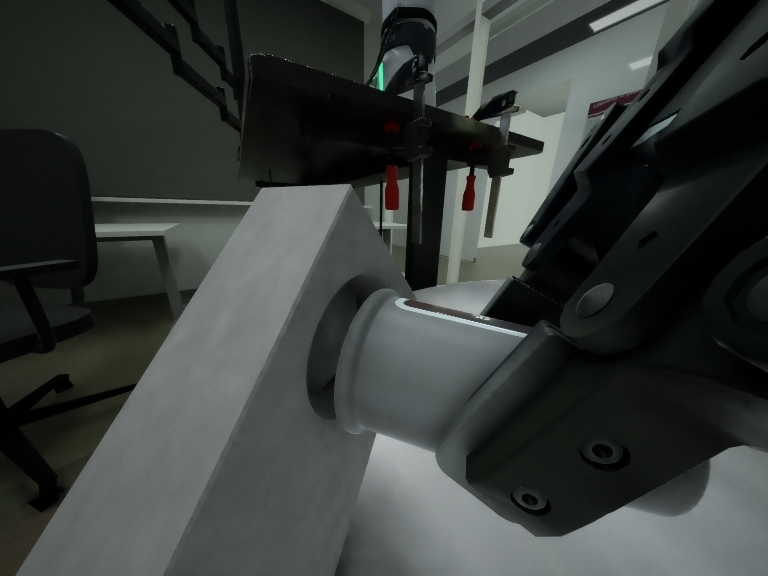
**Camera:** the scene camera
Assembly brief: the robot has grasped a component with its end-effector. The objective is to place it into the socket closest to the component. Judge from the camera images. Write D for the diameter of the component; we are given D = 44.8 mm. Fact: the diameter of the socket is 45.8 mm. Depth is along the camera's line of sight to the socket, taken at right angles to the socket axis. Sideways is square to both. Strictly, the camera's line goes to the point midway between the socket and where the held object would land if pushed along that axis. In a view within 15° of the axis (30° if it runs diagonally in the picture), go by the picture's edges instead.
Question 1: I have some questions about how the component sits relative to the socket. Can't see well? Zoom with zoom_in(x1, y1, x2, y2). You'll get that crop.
zoom_in(210, 190, 530, 510)
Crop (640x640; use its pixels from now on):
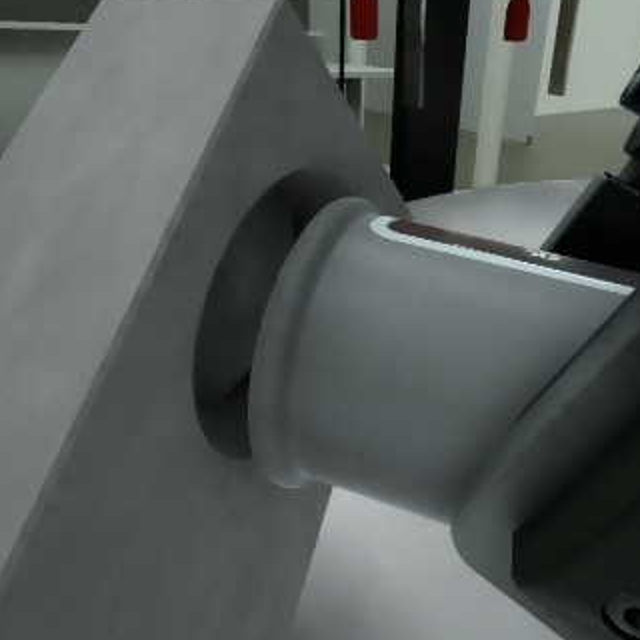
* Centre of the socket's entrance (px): (298, 307)
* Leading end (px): (323, 329)
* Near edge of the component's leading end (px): (258, 311)
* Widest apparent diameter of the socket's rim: 305 px
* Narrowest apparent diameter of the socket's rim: 144 px
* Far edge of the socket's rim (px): (348, 325)
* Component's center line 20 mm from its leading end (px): (442, 365)
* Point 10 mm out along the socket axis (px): (353, 324)
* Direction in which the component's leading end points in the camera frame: [-0.91, -0.16, 0.38]
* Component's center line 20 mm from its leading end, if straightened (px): (440, 367)
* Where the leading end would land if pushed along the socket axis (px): (306, 323)
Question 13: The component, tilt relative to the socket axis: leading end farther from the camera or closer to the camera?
Closer
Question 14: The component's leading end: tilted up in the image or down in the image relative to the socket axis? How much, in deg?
1° down
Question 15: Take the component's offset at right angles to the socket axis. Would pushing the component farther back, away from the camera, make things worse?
Yes
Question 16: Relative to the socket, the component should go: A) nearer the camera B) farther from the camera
A
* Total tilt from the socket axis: 3°
